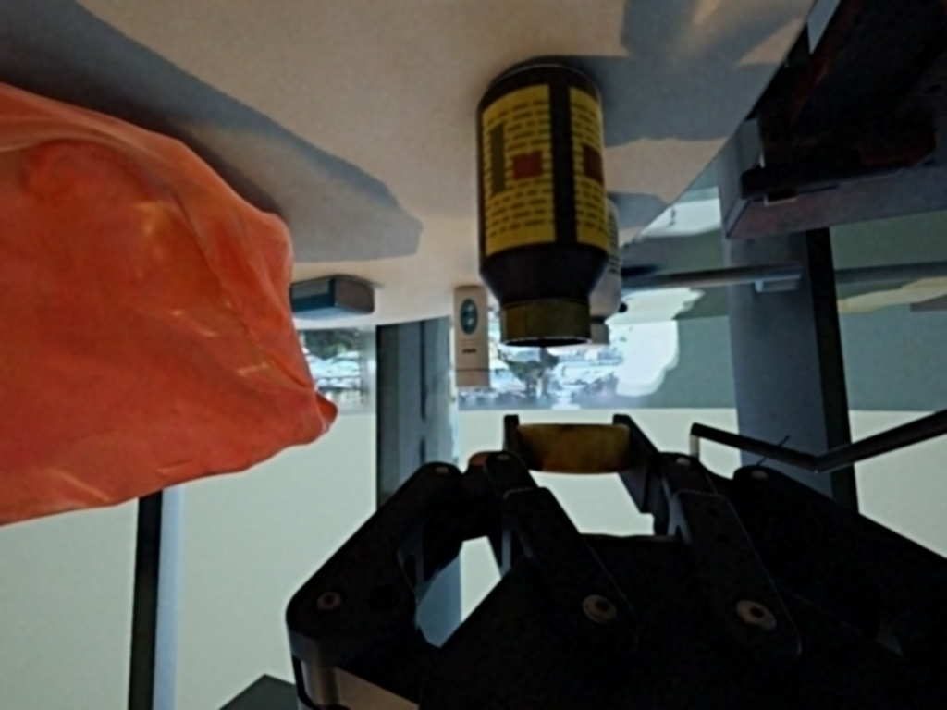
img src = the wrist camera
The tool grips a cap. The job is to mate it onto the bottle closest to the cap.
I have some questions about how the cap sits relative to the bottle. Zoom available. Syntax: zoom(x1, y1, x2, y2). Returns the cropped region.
zoom(460, 280, 670, 490)
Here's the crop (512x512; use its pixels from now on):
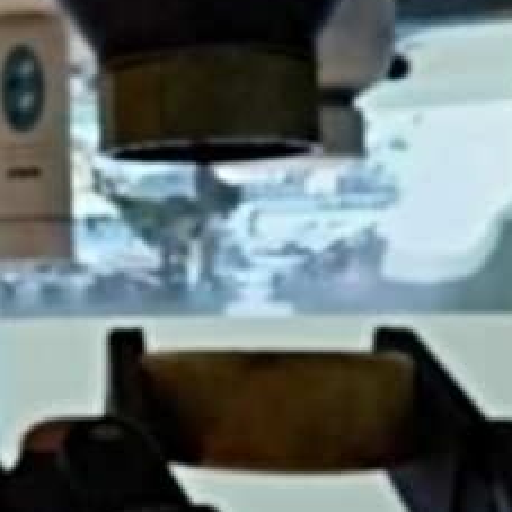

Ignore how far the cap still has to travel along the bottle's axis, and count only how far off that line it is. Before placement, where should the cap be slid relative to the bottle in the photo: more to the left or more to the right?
It should be slid more to the left.

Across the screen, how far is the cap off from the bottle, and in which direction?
8 mm to the right

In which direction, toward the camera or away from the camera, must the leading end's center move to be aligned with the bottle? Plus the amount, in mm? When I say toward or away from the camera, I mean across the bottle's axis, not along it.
Unclear from this view: somewhere between 5 mm toward and 9 mm away. A closer look or another angle would help.

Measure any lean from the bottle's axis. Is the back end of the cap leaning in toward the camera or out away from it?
toward

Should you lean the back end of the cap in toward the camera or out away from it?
away

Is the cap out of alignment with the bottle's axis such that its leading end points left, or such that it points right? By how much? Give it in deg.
Right, 1°

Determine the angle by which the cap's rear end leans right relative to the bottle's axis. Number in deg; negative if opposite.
-1
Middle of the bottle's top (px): (209, 155)
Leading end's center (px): (270, 350)
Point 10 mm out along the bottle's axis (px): (211, 216)
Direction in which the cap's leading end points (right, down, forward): [0.01, -0.99, 0.15]
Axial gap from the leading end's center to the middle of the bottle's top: 31 mm
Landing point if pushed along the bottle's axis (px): (261, 152)
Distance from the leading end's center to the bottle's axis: 8 mm
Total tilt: 4°
